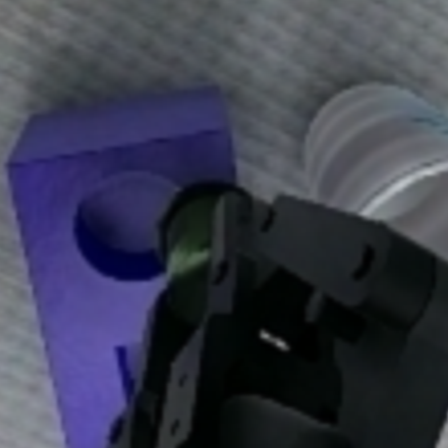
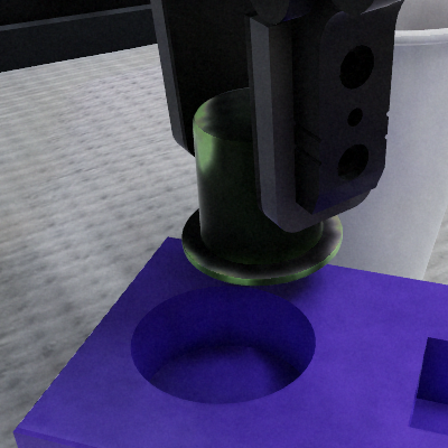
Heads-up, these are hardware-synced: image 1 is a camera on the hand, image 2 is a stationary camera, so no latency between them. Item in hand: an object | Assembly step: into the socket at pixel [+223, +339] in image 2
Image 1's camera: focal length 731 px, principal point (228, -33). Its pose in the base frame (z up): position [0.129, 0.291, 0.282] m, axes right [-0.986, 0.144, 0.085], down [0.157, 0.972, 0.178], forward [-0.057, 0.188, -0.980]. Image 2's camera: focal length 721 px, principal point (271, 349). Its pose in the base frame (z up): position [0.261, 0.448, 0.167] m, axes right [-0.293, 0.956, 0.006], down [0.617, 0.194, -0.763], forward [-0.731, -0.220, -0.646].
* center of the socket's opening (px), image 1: (134, 227)
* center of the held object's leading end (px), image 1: (212, 234)
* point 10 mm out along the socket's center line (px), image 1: (133, 245)
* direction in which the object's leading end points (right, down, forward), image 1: [-0.01, -0.16, 0.99]
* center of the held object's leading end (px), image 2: (262, 237)
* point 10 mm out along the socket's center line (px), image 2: (221, 298)
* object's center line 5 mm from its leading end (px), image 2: (261, 217)
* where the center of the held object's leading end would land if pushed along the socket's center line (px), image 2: (262, 276)
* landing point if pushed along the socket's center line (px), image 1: (210, 216)
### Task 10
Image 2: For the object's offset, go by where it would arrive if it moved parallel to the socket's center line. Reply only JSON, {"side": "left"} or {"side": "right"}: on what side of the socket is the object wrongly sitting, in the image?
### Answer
{"side": "right"}
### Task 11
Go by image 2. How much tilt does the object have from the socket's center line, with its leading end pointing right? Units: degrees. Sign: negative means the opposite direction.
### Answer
3
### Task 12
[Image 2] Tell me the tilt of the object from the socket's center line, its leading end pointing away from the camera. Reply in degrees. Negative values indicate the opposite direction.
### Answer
3
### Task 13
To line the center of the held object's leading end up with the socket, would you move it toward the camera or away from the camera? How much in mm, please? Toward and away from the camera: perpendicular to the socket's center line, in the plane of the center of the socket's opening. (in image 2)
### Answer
toward, 22 mm
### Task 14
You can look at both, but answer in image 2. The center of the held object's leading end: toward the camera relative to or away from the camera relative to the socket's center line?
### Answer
away
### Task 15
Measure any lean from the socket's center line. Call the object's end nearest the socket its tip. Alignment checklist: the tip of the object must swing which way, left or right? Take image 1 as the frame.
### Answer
left
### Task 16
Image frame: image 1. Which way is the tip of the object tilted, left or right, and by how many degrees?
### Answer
Right, 4 degrees
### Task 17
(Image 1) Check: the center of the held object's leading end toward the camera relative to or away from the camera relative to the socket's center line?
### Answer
toward
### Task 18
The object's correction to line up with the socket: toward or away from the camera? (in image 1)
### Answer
Away
